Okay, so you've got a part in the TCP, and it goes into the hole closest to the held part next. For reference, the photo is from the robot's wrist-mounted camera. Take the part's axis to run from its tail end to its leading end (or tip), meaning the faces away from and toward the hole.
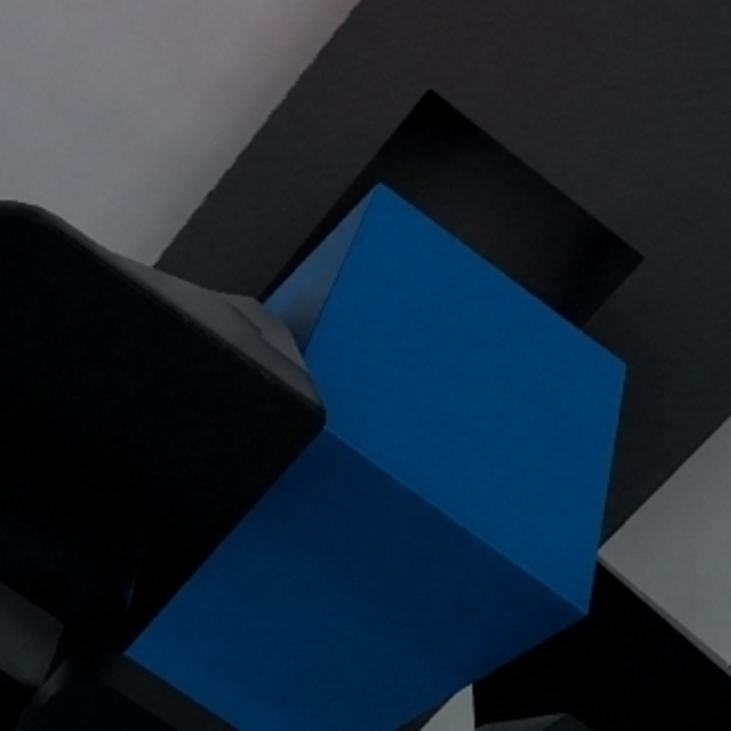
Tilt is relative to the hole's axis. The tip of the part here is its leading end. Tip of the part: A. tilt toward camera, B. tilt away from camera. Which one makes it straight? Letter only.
B
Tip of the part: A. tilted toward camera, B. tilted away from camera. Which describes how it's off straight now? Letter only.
A
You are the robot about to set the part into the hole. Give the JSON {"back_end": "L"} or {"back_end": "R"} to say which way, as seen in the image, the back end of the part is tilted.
{"back_end": "L"}
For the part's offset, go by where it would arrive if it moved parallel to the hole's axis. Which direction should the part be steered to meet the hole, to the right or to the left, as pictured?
It should be steered to the right.
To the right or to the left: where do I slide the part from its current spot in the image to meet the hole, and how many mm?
To the right, 3.5 mm
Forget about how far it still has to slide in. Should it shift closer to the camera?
Yes
